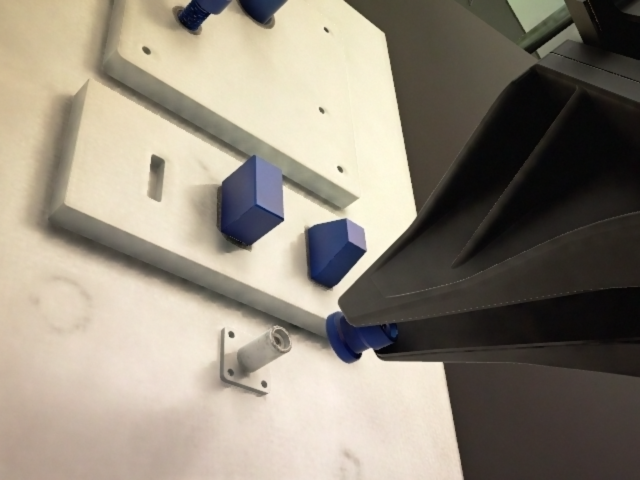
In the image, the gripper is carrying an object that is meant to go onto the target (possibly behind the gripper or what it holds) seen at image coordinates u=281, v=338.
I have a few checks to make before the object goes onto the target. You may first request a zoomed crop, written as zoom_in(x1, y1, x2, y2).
zoom_in(260, 290, 410, 440)
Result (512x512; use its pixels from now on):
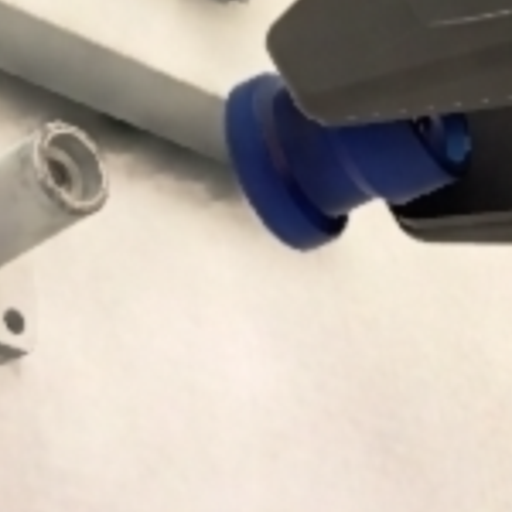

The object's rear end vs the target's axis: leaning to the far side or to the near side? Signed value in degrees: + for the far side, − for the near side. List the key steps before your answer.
Leading end at x=269, y=169
10 mm back along its center line: x=378, y=120
If it were straight, that would be at x=359, y=117
The difference has a component of 18.4 px to the far side
At about 7.34 px/mm, that's 18.4 / 7.34 = 2.5 mm
Its rear end leans asin(2.5 / 10) = 14° that way, so its leading end points to the near side
Answer: 14
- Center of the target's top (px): x=74, y=166
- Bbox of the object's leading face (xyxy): [220, 85, 316, 254]
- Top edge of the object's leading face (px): x=230, y=87
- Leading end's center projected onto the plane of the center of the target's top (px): x=128, y=249
